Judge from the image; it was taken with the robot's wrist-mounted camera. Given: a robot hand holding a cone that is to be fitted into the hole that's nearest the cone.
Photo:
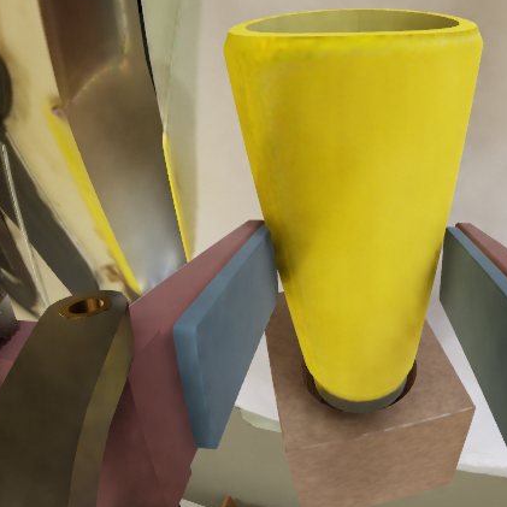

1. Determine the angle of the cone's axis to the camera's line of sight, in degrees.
38 degrees
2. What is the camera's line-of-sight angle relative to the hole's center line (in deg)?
42 degrees
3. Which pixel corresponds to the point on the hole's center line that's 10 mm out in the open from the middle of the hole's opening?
(358, 347)
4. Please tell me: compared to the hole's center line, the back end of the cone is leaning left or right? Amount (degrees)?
Left, 1 degree
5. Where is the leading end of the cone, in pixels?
(360, 374)
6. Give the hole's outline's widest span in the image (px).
116 px
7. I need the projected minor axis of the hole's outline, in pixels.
86 px
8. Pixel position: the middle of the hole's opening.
(358, 365)
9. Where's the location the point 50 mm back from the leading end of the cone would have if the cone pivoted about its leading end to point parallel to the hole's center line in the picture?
(359, 253)
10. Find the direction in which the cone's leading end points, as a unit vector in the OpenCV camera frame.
[0.01, 0.77, 0.64]
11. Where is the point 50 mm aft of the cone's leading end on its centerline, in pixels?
(357, 259)
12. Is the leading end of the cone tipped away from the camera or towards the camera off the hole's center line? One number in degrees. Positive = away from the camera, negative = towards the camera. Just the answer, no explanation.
+3
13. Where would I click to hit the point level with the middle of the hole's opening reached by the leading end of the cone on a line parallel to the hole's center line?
(360, 393)
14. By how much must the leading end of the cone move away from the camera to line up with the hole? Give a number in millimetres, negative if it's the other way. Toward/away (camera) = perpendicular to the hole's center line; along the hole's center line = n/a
+13.6
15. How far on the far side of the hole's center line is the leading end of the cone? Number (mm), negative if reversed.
-13.6
